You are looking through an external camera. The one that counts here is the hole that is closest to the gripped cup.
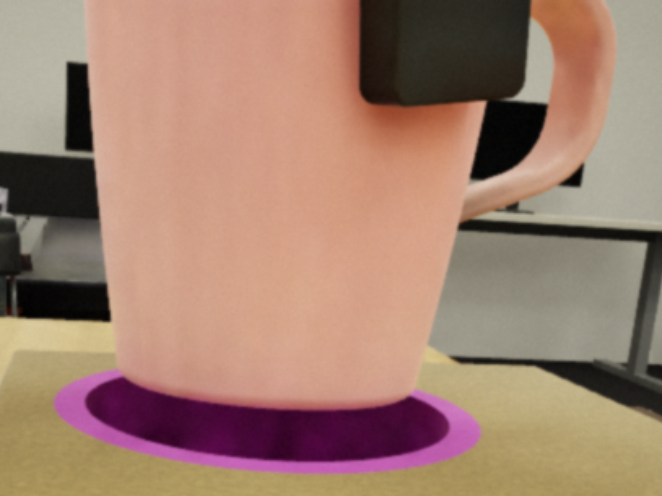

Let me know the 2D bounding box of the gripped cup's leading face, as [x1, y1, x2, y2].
[117, 360, 413, 413]

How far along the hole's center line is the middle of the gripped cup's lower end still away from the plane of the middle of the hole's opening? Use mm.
3.7 mm

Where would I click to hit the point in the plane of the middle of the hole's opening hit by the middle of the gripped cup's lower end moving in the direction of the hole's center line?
(263, 404)

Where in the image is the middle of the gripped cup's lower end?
(265, 382)

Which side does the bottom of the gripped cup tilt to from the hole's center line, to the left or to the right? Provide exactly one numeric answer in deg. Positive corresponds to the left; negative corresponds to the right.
0

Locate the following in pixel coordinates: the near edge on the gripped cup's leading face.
(262, 411)

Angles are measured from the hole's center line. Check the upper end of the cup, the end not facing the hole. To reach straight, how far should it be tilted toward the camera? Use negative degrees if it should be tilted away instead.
3°

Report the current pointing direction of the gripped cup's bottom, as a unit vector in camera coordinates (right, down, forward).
[-0.07, 0.98, 0.17]

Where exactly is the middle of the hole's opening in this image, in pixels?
(267, 405)

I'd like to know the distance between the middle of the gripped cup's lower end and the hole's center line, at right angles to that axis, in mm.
0.6
